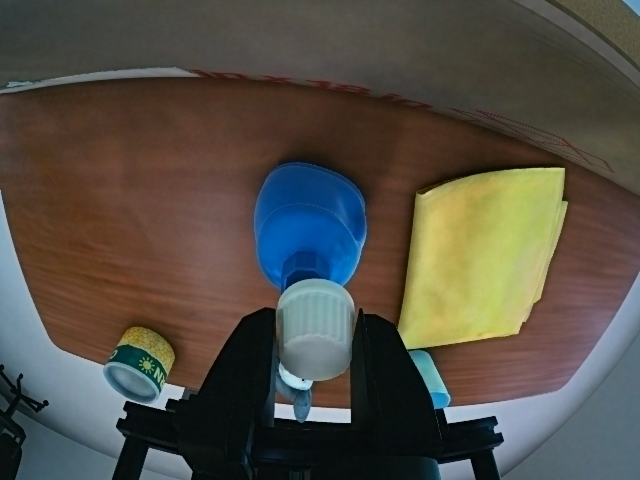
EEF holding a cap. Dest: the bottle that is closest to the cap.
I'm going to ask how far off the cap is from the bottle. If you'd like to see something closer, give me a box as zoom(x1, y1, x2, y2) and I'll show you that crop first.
zoom(190, 210, 400, 420)
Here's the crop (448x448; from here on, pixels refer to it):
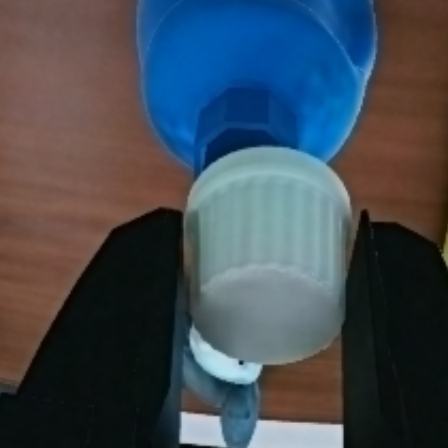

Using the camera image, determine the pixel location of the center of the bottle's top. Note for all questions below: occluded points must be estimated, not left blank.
[245, 166]

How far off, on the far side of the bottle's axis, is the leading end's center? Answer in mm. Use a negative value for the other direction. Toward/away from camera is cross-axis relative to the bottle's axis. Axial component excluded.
-4.7

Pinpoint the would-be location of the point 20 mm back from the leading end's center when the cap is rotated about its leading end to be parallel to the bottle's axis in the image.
[267, 301]

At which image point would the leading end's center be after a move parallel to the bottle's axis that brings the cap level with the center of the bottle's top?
[269, 146]

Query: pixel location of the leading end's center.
[268, 210]

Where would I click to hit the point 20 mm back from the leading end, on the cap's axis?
[267, 301]

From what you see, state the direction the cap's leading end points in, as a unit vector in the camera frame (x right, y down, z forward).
[0.00, -0.45, 0.89]

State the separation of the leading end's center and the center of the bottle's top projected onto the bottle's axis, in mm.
18.3 mm

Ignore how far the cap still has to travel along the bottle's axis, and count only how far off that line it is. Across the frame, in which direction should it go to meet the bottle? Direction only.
left
